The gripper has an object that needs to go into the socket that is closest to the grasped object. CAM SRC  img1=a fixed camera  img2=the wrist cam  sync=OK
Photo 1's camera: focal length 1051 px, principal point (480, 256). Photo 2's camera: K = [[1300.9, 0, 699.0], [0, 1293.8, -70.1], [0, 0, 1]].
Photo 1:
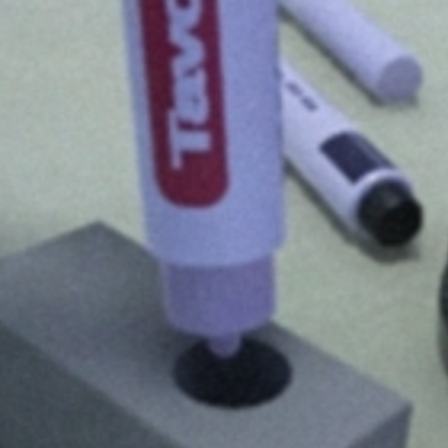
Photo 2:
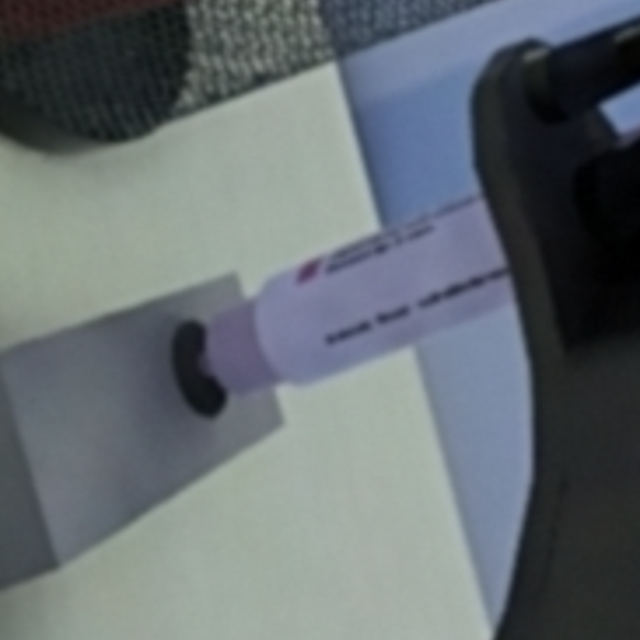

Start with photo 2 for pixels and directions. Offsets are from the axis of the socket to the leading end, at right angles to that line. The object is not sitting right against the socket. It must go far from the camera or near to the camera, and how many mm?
Far from the camera, by 1.9 mm.
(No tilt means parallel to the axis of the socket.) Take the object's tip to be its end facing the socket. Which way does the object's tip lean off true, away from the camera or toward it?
Away
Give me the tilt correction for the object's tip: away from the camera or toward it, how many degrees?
Toward the camera, 9°
